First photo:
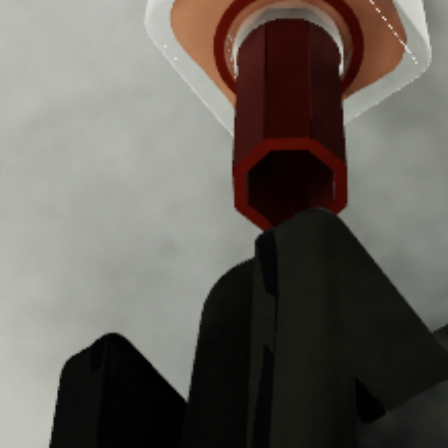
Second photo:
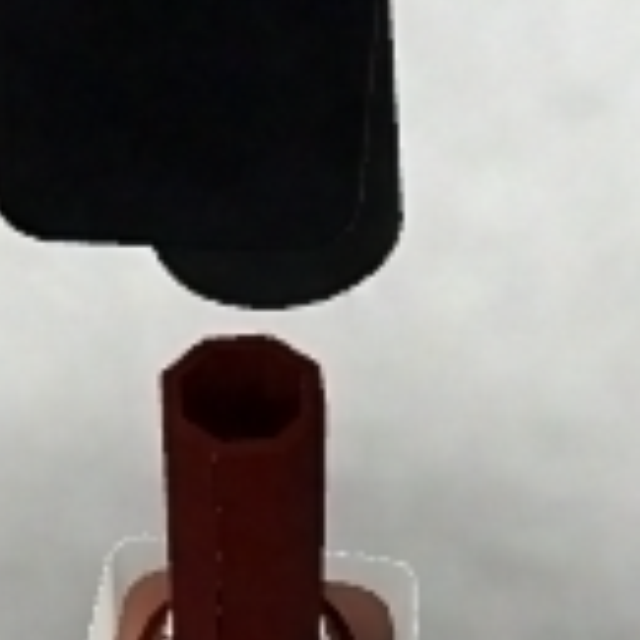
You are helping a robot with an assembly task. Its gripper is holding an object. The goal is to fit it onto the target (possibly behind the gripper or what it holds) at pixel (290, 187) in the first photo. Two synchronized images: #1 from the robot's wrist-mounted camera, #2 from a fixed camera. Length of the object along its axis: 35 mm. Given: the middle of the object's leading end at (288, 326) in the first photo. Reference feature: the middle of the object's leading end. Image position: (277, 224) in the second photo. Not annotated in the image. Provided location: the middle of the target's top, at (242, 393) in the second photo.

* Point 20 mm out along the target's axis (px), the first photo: (291, 300)
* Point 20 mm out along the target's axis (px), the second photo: (240, 190)
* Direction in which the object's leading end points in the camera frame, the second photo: [0.06, 0.70, 0.72]
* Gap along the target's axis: 0.019 m
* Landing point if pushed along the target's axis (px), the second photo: (276, 420)
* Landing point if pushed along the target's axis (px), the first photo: (287, 216)
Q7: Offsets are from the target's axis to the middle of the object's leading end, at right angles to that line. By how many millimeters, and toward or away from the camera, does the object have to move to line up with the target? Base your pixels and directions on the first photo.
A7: 4 mm toward the camera.
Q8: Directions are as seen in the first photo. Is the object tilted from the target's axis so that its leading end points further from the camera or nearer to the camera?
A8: Further
